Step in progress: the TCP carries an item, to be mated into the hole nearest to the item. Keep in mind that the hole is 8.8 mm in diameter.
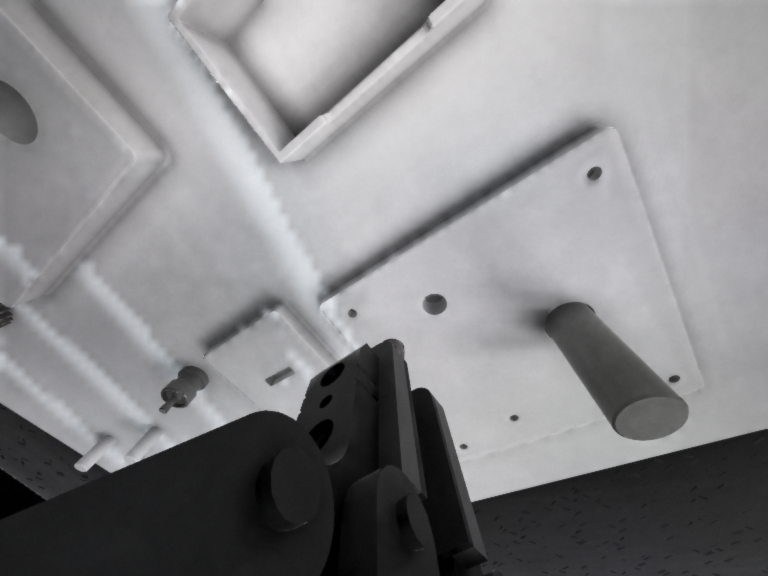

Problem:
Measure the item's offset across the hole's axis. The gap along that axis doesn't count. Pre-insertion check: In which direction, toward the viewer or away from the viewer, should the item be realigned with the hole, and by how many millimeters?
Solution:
Toward the viewer, 5 mm
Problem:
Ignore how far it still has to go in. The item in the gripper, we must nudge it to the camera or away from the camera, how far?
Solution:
To the camera, 5 mm.
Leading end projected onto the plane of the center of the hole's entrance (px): (396, 315)
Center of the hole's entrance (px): (434, 304)
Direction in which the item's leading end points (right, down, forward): [0.08, -0.42, 0.90]
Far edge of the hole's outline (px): (433, 314)
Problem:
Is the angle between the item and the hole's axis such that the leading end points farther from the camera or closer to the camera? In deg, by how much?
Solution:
2 degrees farther
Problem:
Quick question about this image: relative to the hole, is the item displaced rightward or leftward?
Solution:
It's displaced leftward.
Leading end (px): (392, 348)
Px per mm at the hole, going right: 2.7
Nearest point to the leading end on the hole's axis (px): (437, 336)
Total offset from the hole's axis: 15 mm
